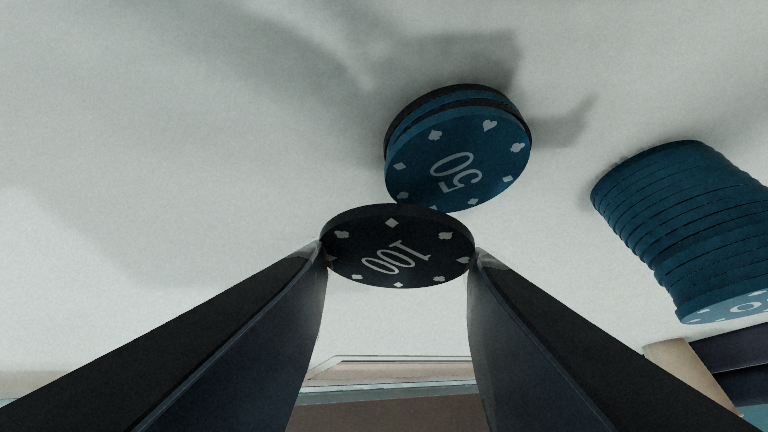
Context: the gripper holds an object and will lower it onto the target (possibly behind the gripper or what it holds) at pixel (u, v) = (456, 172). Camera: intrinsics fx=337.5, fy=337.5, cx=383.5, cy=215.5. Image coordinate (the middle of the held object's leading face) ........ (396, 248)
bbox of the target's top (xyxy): [386, 114, 531, 214]
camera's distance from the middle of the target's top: 9.3 cm
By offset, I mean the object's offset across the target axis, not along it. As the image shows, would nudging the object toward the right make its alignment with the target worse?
No
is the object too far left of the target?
yes
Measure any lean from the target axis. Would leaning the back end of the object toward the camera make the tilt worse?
Yes
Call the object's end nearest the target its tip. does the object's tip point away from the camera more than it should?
yes
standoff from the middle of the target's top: 17.0 mm
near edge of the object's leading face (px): (377, 203)
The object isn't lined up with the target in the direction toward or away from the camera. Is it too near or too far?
Too far
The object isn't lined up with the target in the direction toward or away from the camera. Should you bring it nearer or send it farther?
Nearer
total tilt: 10.2 degrees
